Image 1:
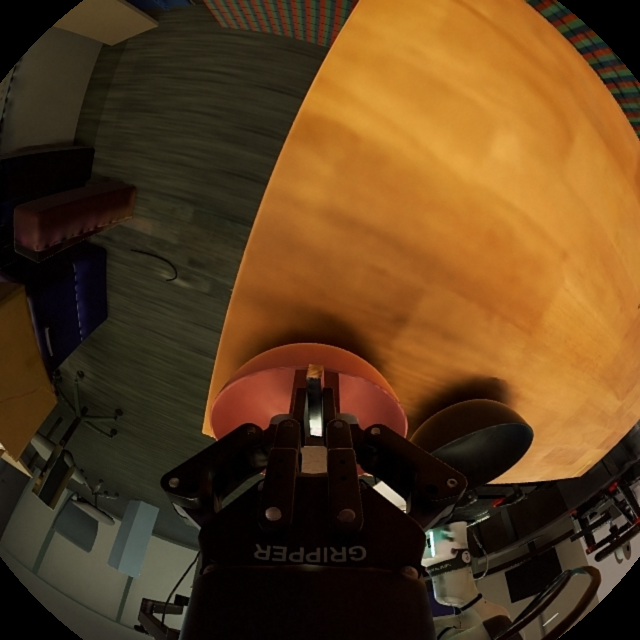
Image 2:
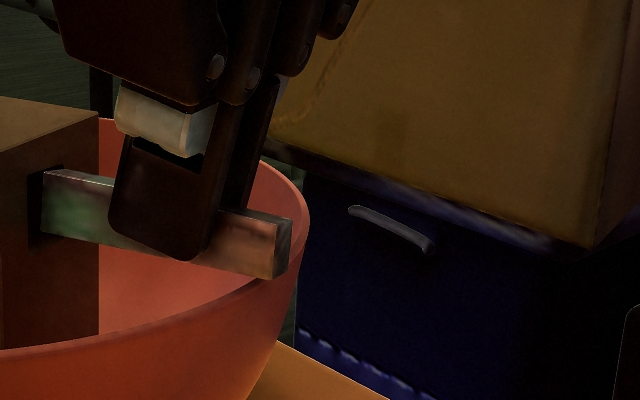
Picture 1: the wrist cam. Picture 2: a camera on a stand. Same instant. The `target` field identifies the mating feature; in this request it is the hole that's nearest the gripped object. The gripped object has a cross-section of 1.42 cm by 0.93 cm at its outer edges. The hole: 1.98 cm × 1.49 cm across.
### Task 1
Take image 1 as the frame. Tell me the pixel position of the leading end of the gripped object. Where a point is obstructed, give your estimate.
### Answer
(317,428)
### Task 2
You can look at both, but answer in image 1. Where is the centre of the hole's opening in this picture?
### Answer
(317,427)
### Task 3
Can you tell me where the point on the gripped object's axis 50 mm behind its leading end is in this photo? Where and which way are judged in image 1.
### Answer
(315,380)
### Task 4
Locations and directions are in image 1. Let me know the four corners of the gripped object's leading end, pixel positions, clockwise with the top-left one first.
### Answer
(312,421), (324,422), (322,436), (309,435)
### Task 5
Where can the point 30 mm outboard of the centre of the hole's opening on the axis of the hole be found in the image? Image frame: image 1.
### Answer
(315,401)
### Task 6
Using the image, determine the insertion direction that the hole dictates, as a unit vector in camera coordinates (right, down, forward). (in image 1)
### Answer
[0.03, 0.86, 0.51]
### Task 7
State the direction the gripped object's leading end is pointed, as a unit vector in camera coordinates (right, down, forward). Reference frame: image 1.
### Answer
[0.02, 0.87, 0.50]
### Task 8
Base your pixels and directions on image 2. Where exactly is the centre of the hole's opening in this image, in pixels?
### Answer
(46,208)
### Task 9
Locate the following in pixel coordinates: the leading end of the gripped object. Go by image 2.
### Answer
(52,198)
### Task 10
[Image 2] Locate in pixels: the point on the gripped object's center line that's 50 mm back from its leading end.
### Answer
(251,241)
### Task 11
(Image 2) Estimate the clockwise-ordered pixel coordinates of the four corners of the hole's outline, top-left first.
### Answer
(26,175), (64,159), (64,238), (28,258)
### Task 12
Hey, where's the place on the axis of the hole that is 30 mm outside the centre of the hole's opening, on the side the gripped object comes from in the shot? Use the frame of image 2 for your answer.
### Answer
(162,231)
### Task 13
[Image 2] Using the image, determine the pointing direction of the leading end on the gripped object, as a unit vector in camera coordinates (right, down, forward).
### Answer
[-0.93, -0.19, 0.32]
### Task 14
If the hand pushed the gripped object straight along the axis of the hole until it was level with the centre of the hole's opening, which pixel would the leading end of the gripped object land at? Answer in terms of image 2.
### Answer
(45,196)
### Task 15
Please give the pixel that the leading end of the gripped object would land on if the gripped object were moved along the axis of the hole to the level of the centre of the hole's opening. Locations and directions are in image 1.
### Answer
(317,430)
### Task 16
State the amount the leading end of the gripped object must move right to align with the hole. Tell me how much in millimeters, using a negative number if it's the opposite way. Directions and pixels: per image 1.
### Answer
-0.2
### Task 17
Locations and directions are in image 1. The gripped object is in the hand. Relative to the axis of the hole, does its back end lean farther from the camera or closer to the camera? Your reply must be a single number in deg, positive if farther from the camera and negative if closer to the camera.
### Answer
1
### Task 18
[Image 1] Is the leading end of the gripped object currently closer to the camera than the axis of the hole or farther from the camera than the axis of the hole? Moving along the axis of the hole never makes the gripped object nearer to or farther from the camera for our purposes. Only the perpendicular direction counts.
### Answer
Closer
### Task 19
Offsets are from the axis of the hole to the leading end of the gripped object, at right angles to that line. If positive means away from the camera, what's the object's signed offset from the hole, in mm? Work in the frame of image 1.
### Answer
-2.9 mm
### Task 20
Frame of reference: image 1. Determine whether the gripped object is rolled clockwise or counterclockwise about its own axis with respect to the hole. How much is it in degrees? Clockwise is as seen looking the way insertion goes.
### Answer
Clockwise, 6°
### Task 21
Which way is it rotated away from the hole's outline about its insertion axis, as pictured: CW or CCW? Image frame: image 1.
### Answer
CW
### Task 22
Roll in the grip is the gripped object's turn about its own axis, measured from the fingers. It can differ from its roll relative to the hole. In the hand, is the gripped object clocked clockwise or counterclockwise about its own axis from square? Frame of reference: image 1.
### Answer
Clockwise
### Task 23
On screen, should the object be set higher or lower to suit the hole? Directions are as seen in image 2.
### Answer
lower
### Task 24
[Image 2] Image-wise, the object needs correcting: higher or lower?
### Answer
Lower
